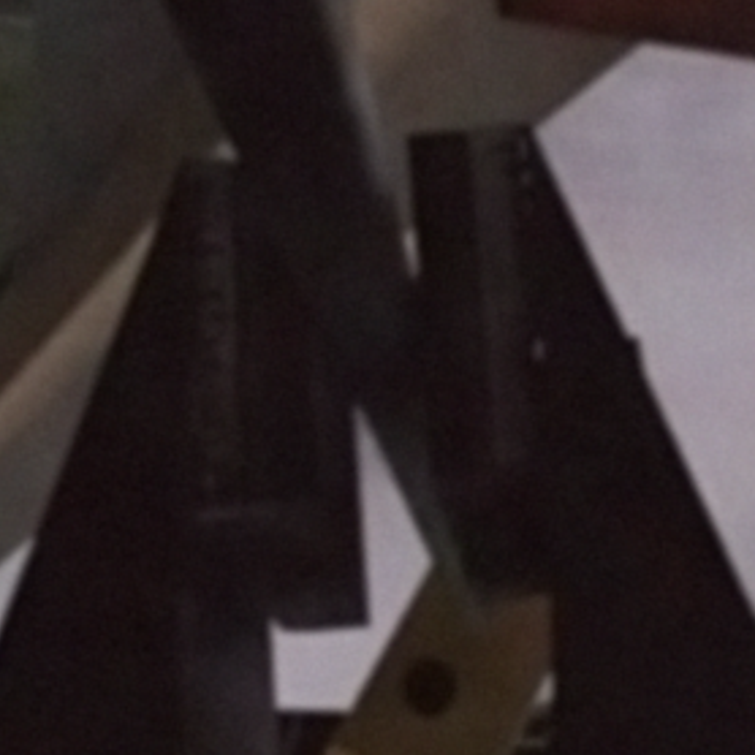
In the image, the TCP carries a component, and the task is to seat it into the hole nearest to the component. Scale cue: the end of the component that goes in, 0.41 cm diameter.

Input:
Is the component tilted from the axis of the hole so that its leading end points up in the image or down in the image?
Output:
Up
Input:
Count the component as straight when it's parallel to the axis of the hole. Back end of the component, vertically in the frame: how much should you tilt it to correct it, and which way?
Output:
6°, up
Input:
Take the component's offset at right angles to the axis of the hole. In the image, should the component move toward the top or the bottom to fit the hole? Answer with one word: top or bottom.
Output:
bottom
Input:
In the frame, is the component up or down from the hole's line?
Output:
It's up from the line in the frame.
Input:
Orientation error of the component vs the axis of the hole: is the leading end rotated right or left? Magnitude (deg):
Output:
Right, 10°
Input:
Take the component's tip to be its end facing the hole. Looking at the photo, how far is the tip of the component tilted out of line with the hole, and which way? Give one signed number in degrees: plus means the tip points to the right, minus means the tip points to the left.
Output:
10°
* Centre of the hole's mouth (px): (429, 686)
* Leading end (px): (477, 619)
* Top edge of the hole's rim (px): (429, 656)
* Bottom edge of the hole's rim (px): (429, 717)
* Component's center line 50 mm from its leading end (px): (453, 549)
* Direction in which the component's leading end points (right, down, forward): [0.07, 0.48, 0.87]
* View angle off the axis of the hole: 13°
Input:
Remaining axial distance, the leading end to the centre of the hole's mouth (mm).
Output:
Can't tell exactly when looking along the axis: about 0 to 18 mm. A side view would help.
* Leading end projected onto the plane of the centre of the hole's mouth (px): (475, 622)
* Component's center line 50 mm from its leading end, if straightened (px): (546, 497)
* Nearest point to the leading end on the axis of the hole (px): (431, 683)
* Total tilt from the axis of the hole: 12°
